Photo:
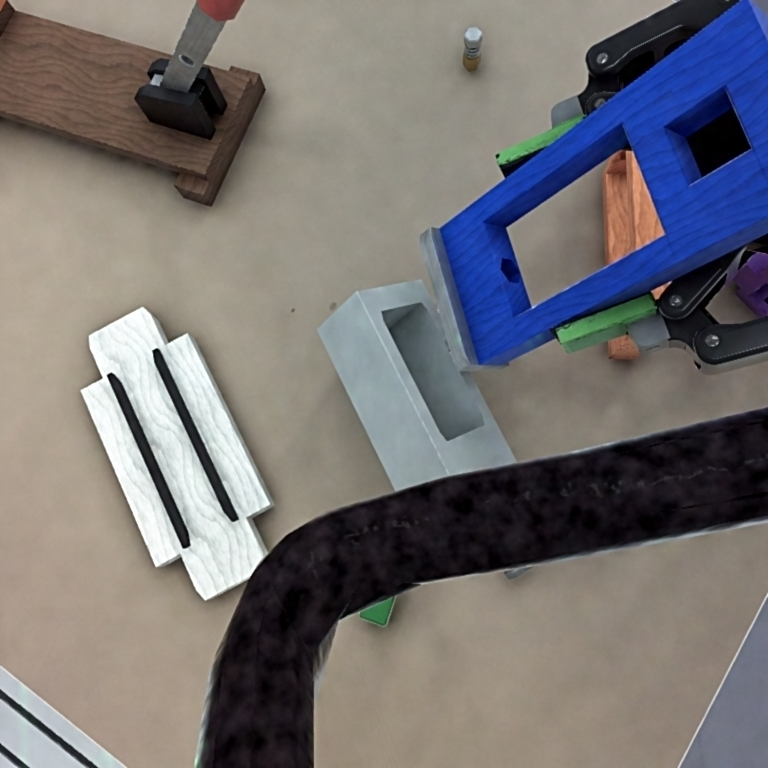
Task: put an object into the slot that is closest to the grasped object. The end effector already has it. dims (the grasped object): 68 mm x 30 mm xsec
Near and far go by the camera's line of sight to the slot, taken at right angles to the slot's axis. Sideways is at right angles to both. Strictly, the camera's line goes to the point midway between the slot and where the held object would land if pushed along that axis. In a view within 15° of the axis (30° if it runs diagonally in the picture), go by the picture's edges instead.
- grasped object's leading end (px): x=458, y=303
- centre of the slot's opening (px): x=433, y=368
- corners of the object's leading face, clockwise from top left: x=416, y=234, x=460, y=243, x=499, y=371, x=455, y=371
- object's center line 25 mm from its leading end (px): x=497, y=278
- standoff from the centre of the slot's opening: 30 mm
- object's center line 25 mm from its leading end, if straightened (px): x=494, y=275
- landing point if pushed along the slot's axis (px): x=420, y=332
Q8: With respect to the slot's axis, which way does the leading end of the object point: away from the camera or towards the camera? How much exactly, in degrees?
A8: 1.1° towards
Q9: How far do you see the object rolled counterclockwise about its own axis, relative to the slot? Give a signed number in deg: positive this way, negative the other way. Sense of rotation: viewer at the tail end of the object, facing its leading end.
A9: -12.7
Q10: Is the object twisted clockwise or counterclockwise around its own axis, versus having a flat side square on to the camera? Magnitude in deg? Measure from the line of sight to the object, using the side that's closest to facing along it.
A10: 24.7° clockwise
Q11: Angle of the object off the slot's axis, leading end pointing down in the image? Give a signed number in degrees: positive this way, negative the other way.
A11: -4.8
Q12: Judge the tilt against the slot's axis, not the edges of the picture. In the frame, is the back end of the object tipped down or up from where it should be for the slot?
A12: down
